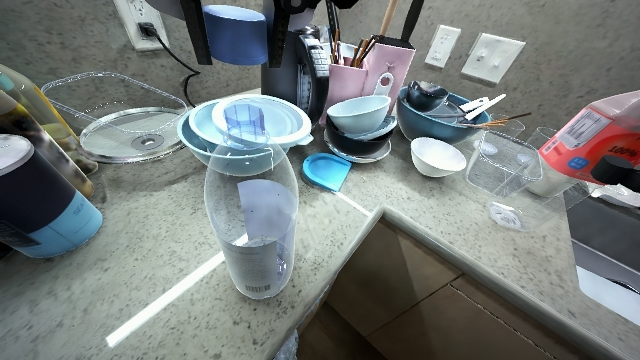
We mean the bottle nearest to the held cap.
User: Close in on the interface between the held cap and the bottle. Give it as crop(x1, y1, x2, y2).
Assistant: crop(160, 10, 320, 170)
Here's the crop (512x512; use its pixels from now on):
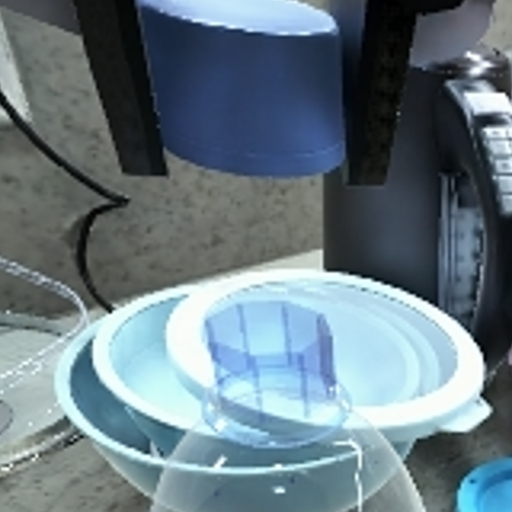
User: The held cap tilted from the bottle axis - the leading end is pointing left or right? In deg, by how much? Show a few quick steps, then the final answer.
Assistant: Leading end at x=255, y=144
10 mm back along its center line: x=248, y=74
If it were straight, that would be at x=247, y=73
The difference has a component of 1.6 px right
At about 6.71 px/mm, that's 1.6 / 6.71 = 0.2 mm
Its tail end leans asin(0.2 / 10) = 1° that way, so its leading end points left
=> 1 degree left
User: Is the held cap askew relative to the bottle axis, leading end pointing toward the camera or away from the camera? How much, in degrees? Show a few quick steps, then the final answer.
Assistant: Leading end at x=255, y=144
10 mm back along its center line: x=248, y=74
If it were straight, that would be at x=247, y=73
The difference has a component of 0.6 px toward the camera
At about 1.47 px/mm, that's 0.6 / 1.47 = 0.4 mm
Its tail end leans asin(0.4 / 10) = 2° that way, so its leading end points away from the camera
=> 2 degrees away
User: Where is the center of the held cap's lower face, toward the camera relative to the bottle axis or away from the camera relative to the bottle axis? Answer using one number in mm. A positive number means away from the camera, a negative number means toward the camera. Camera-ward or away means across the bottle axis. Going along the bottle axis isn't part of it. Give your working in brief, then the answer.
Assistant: Leading end at x=255, y=144, bottle at x=268, y=327
Gap along the axis ≈ 31.2 mm
Pushed straight on, it lands at x=275, y=317
Its miss has a component of 10.1 px away from the camera
Scale that way ≈ 2.4 px/mm
Offset = 10.1 / 2.4 = 4.2 mm
=> +4.2
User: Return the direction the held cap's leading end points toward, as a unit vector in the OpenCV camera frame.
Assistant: [-0.17, 0.68, 0.71]
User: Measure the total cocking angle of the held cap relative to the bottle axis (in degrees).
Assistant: 3
